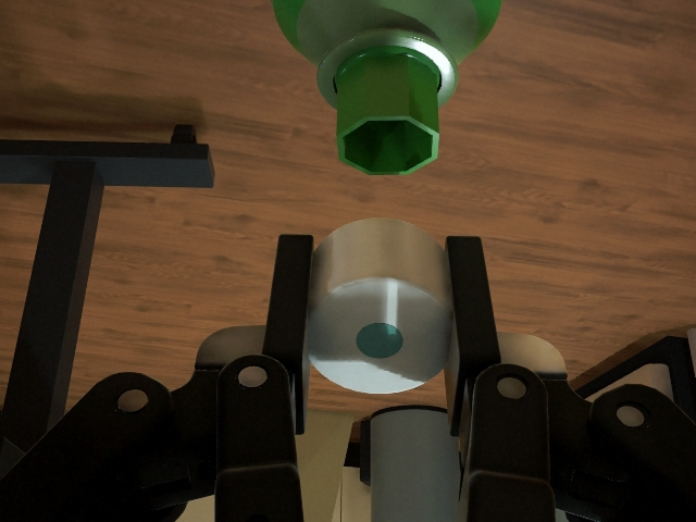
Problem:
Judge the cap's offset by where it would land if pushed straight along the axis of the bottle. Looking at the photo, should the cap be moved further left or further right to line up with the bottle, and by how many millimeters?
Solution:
Further right, 2 mm
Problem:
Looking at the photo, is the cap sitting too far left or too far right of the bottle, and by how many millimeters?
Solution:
Too far left, 2 mm
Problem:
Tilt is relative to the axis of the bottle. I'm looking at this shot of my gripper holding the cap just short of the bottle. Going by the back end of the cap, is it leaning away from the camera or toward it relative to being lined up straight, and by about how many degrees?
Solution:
Toward the camera, 26°
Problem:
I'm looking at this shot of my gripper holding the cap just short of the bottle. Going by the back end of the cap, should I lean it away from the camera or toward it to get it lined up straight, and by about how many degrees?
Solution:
Away from the camera, 26°
